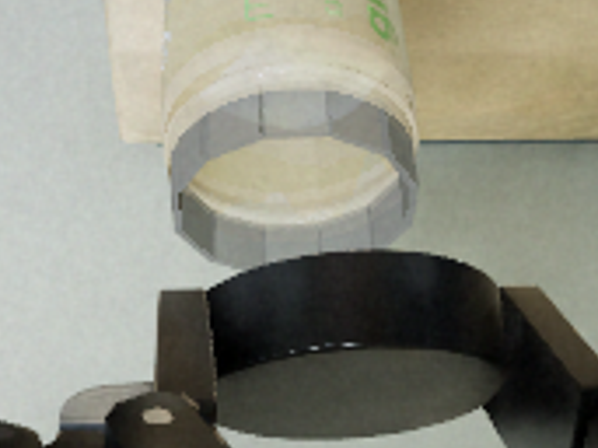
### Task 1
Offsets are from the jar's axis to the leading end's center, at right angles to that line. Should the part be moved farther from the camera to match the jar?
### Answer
Yes

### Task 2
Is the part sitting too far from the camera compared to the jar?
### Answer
No

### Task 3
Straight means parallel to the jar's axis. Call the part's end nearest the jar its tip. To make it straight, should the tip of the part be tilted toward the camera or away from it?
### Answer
The tip should be tilted 9° away from the camera.

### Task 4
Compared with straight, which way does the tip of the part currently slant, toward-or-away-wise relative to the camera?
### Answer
Toward the camera

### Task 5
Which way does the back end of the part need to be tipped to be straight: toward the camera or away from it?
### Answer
The back end needs to be tipped toward the camera.

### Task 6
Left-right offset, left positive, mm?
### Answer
-7.1 mm

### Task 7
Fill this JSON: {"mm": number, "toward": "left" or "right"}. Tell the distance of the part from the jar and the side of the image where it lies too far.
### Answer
{"mm": 7.1, "toward": "right"}

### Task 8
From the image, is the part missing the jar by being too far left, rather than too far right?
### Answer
No
